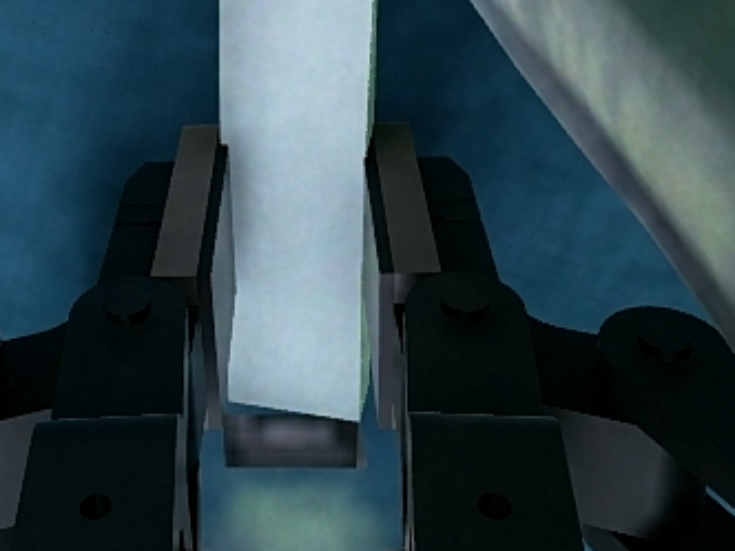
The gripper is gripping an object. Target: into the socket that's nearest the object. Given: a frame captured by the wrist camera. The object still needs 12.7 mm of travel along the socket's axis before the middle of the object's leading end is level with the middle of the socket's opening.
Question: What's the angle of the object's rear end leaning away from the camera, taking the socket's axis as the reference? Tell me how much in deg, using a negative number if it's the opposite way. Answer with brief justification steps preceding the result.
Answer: If it were straight, the object would be seen about 53° from end-on
It's seen about 53° from end-on
Its rear end leans 53 - 53 = 0°
Answer: 0
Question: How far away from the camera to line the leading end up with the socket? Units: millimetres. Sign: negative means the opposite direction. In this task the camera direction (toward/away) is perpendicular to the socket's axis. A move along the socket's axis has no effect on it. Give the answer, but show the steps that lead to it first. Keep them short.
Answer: Leading end at (299, 393), socket at (293, 440)
Gap along the axis ≈ 12.7 mm
Pushed straight in, it lands at (298, 463)
Its miss has a component of 22.5 px towards the camera
Scale that way ≈ 4.43 px/mm
Offset = 22.5 / 4.43 = 5.1 mm
Answer: 5.1
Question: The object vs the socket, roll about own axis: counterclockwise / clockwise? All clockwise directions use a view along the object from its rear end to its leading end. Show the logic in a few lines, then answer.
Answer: Across its leading end, its midline runs from (236, 383) to (365, 404)
Matched to the socket, that would run from (233, 393) to (365, 393)
So it's rolled about 15° clockwise
Answer: Clockwise
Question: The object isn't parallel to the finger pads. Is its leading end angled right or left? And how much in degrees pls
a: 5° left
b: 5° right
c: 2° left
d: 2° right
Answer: c
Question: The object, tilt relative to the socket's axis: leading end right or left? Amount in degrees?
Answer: 0°
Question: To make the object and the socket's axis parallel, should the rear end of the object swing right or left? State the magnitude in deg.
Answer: 0°
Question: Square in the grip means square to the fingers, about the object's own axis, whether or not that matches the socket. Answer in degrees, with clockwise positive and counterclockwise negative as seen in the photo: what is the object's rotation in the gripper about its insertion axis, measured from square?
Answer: +13°
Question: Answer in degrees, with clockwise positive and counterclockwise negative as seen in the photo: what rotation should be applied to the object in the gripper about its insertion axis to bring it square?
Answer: -13°
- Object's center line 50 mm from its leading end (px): (302, 75)
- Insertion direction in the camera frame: [0.01, 0.93, 0.37]
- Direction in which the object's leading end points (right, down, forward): [0.01, 0.93, 0.36]
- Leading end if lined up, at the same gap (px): (293, 372)
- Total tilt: 1°
